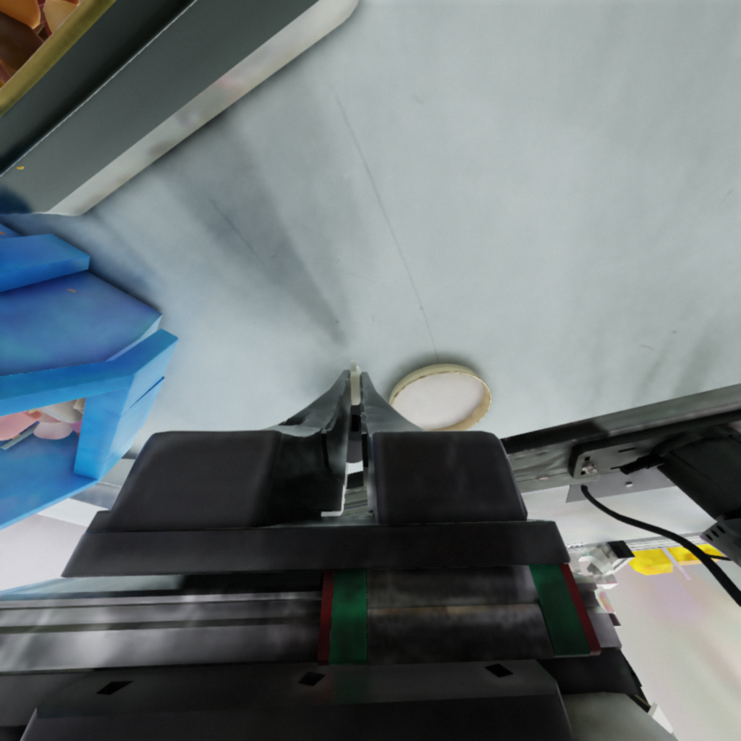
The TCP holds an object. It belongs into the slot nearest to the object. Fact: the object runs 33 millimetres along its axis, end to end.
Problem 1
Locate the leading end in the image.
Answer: (356, 401)
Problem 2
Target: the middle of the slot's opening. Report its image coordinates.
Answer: (356, 422)
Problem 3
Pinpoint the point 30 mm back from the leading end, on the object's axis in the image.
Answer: (355, 364)
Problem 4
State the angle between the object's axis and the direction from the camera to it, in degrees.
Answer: 51°
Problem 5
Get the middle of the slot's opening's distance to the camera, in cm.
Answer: 17.3 cm
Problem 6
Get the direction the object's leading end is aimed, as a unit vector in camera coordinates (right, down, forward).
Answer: [-0.01, 0.86, 0.51]
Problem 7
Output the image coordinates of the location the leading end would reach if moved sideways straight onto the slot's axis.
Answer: (360, 403)
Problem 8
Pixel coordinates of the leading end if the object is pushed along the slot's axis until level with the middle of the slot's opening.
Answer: (352, 420)
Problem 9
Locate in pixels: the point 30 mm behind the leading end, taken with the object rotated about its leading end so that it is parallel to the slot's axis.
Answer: (362, 369)
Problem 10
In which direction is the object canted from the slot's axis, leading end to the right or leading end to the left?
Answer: right
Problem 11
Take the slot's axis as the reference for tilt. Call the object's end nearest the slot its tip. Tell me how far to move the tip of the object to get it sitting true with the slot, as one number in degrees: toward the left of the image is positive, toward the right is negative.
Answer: 10°
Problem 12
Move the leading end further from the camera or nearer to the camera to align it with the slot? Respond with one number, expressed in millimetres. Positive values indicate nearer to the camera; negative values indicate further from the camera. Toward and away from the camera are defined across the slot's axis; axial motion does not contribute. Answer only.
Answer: 1
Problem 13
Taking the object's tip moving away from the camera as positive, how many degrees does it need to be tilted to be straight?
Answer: 8°
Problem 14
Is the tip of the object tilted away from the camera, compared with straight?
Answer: No
